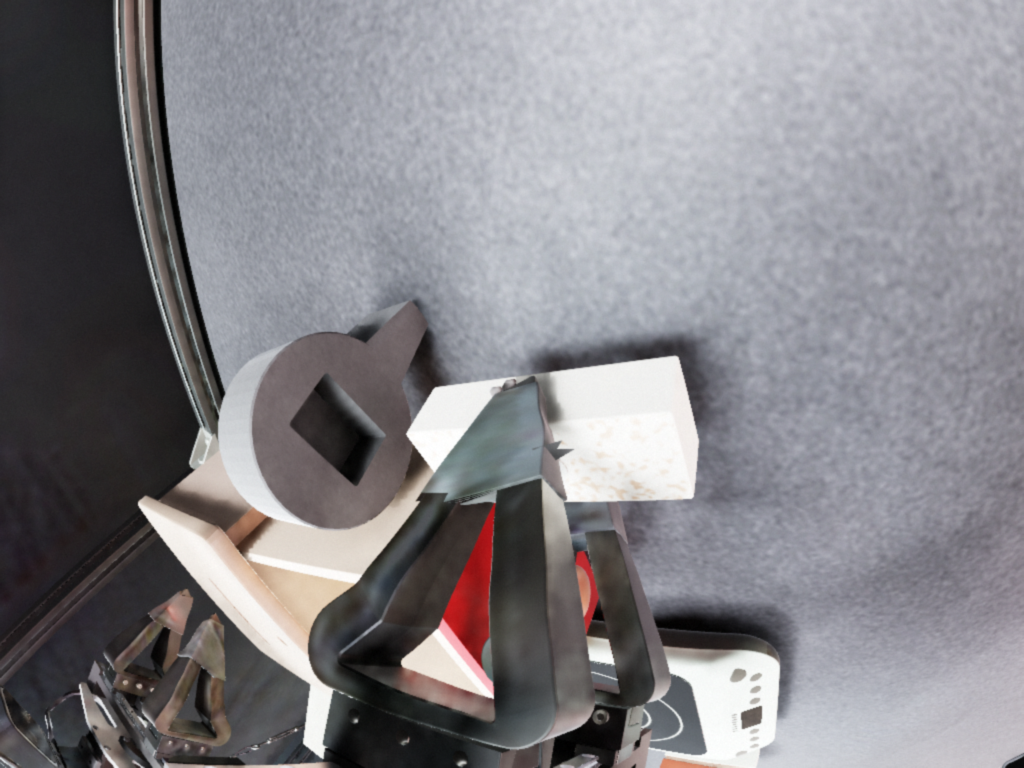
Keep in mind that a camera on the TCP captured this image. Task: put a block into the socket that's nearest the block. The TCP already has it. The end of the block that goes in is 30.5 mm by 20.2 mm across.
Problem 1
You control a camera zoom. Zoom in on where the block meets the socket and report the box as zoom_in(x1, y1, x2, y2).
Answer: zoom_in(110, 30, 730, 650)
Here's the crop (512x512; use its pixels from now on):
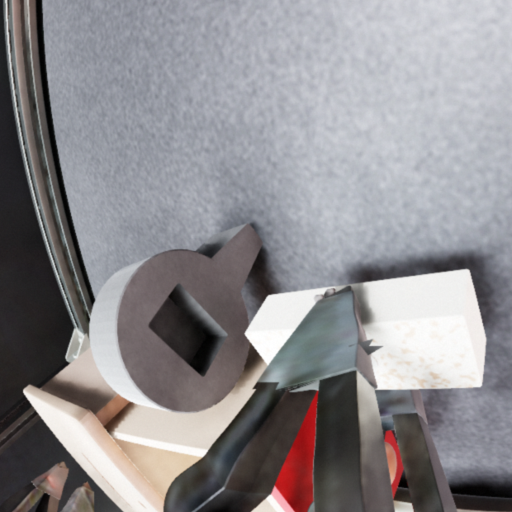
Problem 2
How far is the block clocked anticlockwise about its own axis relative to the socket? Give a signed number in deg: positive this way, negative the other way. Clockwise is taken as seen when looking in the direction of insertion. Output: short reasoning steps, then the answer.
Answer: Across its leading end, its midline runs from [265, 363] to [286, 323]
Matched to the socket, that would run from [266, 364] to [285, 321]
So it's rolled about 5° clockwise
Final answer: -5
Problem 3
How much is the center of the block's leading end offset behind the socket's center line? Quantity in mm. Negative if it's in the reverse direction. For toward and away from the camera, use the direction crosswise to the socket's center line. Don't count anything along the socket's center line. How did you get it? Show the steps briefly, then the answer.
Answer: Leading end at [276, 342], socket at [190, 330]
Gap along the axis ≈ 34.3 mm
Pushed straight in, it lands at [219, 344]
Its miss has a component of 27.5 px away from the viewer
Scale that way ≈ 1.9 px/mm
Offset = 27.5 / 1.9 = 14.5 mm
Final answer: +14.5
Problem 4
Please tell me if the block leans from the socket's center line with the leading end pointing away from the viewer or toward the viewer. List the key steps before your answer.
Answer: Leading end at [276, 342]
50 mm back along its center line: [404, 335]
If it were straight, that would be at [397, 335]
The difference has a component of 7.0 px away from the viewer
At about 1.44 px/mm, that's 7.0 / 1.44 = 4.9 mm
Its tail end leans asin(4.9 / 50) = 6° that way, so its leading end points toward the viewer
Final answer: Toward
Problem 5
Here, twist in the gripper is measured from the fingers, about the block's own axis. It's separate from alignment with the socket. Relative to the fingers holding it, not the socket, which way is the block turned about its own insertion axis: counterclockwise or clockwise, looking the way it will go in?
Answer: Clockwise
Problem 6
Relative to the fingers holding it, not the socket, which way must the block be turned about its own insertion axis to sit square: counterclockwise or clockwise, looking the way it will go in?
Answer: Counterclockwise
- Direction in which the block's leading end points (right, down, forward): [-0.86, 0.11, 0.50]
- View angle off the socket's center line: 34°
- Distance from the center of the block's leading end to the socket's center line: 15.9 mm
